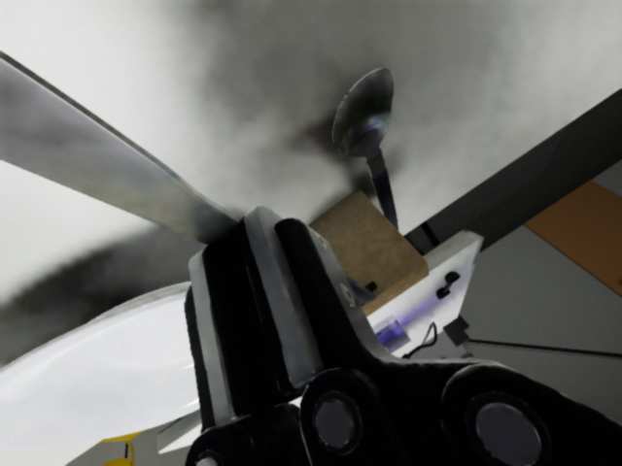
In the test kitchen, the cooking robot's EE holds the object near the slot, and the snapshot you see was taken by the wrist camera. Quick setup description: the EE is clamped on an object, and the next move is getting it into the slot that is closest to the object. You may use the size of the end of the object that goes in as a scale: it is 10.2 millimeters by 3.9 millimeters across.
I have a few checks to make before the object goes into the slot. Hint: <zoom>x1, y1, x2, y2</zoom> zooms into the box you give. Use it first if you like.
<zoom>320, 250, 420, 350</zoom>
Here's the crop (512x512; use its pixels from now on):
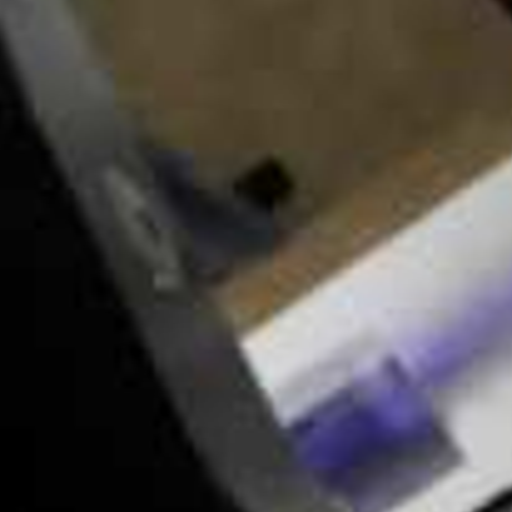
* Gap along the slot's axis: 0.0 cm
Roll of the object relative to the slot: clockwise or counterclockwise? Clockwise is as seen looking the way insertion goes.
Clockwise
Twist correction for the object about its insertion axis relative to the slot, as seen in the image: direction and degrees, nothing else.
counterclockwise 15°
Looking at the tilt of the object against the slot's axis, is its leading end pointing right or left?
Right
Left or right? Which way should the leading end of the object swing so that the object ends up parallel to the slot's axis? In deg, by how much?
4° left
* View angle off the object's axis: 18°
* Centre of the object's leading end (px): (253, 249)
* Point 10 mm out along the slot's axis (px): (226, 178)
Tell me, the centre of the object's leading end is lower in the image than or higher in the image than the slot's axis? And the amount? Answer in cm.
0.6 cm lower
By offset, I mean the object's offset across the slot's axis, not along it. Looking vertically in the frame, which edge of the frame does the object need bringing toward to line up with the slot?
The top edge
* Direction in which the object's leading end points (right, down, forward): [0.48, 0.34, 0.81]
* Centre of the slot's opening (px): (246, 200)
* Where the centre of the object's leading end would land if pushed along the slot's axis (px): (253, 250)
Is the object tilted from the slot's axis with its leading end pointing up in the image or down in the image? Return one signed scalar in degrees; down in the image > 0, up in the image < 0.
-4
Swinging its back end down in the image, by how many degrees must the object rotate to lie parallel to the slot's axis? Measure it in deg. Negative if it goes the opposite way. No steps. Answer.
-4
